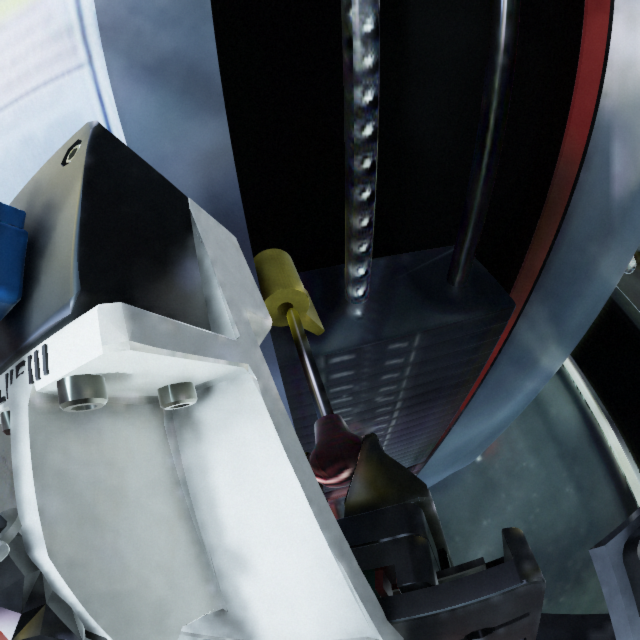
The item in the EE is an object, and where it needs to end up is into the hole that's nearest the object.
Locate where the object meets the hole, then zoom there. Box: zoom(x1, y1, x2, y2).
zoom(220, 260, 320, 360)
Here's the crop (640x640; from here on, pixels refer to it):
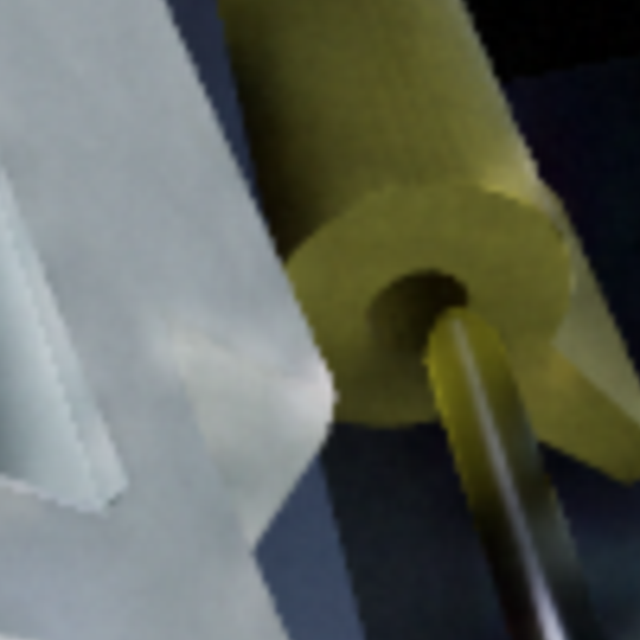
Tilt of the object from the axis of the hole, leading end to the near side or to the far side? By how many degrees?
Far side, 7°
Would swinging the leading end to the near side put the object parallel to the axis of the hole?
Yes
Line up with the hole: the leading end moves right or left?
Left
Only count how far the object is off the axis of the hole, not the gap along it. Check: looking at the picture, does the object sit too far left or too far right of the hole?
Too far right
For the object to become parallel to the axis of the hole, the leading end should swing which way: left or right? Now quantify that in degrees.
Left, 1°
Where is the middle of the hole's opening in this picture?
[418, 311]
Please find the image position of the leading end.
[454, 322]
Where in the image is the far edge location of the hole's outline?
[431, 346]
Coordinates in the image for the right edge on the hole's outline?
[469, 293]
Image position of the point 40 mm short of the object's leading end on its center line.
[541, 589]
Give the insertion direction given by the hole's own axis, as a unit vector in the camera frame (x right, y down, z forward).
[-0.30, -0.69, 0.66]
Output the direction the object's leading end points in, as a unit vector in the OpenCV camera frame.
[-0.26, -0.62, 0.74]
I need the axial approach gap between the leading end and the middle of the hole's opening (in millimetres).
3.0 mm
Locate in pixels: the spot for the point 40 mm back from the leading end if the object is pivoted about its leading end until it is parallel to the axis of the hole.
[563, 616]
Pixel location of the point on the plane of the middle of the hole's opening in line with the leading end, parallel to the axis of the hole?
[447, 303]
